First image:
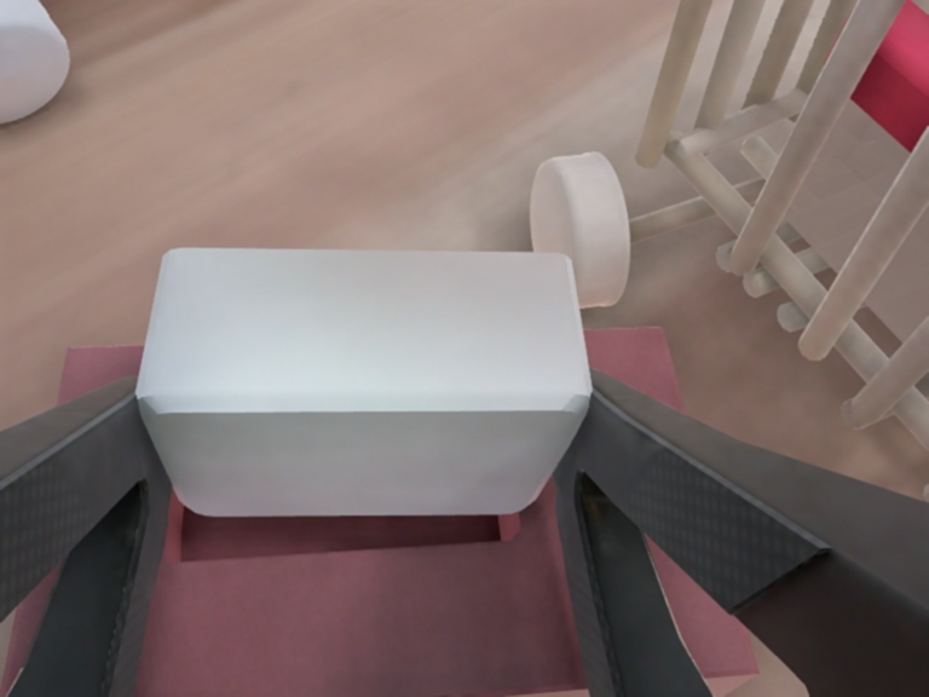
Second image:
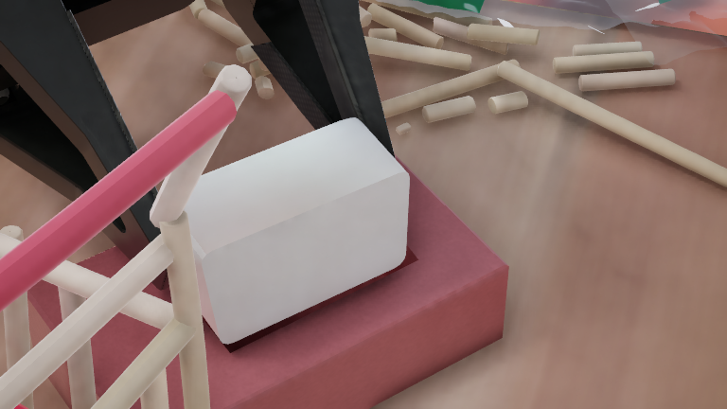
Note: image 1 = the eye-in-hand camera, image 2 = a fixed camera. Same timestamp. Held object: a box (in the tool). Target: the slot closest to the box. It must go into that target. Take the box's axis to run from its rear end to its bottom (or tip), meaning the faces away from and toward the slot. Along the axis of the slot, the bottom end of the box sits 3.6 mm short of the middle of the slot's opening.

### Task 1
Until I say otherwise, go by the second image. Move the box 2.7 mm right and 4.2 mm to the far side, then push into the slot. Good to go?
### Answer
No. Twist the box 3 deg counterclockwise, as seen from its rear end. Then make that move, and slide it straight in.
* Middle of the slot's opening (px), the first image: (338, 474)
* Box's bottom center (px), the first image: (367, 448)
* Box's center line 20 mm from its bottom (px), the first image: (364, 376)
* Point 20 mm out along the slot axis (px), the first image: (331, 408)
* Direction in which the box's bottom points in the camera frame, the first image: [-0.08, 0.56, 0.82]
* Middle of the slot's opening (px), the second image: (300, 273)
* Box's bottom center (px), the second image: (288, 276)
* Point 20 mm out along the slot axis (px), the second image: (298, 212)
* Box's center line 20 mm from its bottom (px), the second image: (287, 215)
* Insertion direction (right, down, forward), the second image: [0.00, 0.72, 0.70]
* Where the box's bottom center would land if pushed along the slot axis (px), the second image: (289, 286)
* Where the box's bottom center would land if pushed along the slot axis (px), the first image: (367, 459)
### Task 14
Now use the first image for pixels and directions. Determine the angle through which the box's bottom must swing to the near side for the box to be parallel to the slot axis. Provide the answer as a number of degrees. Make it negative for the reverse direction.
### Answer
-1
